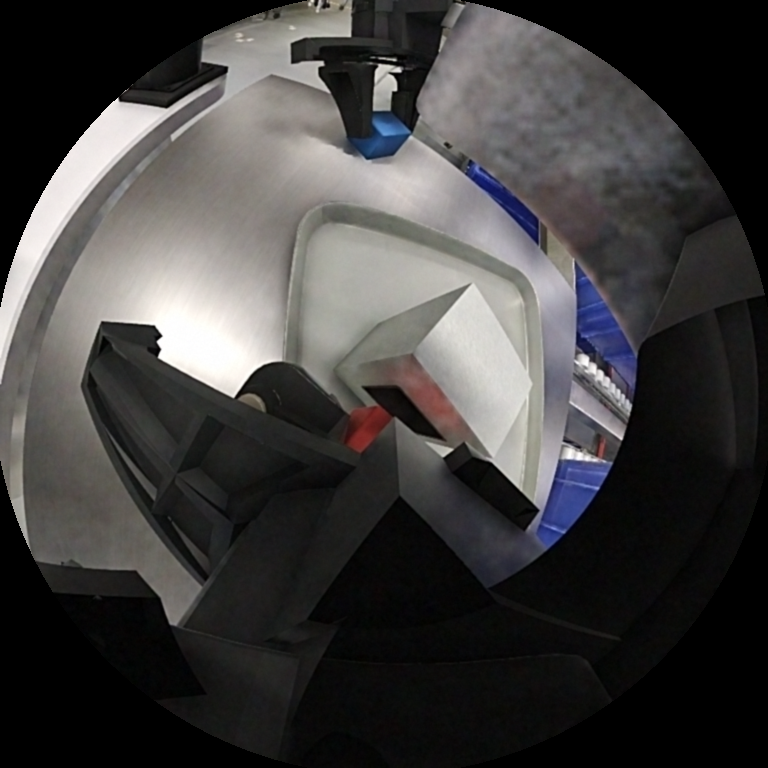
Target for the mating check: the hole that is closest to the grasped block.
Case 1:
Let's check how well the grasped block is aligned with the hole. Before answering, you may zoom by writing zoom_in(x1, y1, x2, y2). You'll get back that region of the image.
zoom_in(320, 320, 500, 500)
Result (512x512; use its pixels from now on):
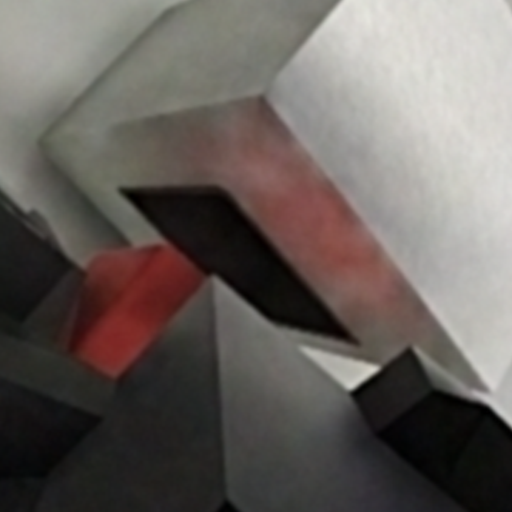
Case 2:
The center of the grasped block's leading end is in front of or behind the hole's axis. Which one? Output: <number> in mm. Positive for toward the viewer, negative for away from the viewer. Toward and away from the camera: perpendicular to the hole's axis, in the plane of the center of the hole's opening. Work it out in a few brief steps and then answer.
Leading end at [203, 311], hole at [231, 262]
Gap along the axis ≈ 11.3 mm
Pushed straight in, it lands at [241, 263]
Its miss has a component of 6.1 px toward the viewer
Scale that way ≈ 1.66 px/mm
Offset = 6.1 / 1.66 = 3.7 mm
=> 3.7
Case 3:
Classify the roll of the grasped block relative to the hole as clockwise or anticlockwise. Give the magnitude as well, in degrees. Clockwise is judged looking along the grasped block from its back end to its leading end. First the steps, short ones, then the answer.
Across its leading end, its midline runs from [128, 244] to [272, 373]
Matched to the hole, that would run from [134, 244] to [264, 370]
So it's rolled about 9° anticlockwise
=> 9 deg anticlockwise
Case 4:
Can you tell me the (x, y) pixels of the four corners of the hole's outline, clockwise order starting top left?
[123, 192], [224, 193], [352, 340], [236, 311]
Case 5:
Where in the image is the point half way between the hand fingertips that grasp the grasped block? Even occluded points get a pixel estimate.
[139, 391]
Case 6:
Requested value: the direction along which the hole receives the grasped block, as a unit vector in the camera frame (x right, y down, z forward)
[0.62, -0.71, 0.33]
